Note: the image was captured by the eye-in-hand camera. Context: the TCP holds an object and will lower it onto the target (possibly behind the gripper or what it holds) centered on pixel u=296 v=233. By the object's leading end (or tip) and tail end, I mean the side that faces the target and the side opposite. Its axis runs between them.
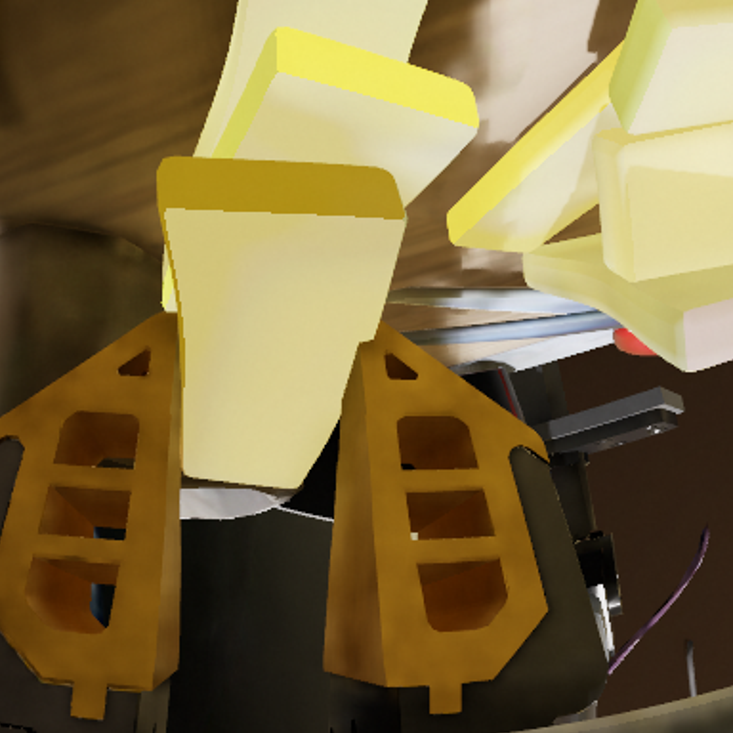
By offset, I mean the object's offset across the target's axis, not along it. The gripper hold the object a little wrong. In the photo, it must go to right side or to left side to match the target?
Right side

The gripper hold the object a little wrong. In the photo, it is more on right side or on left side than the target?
Left side

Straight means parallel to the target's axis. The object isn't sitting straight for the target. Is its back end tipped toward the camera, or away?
Toward

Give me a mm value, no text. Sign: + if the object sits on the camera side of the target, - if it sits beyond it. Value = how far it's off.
-20.6

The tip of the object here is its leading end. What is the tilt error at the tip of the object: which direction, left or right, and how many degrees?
Right, 3°

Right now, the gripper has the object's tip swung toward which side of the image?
Right
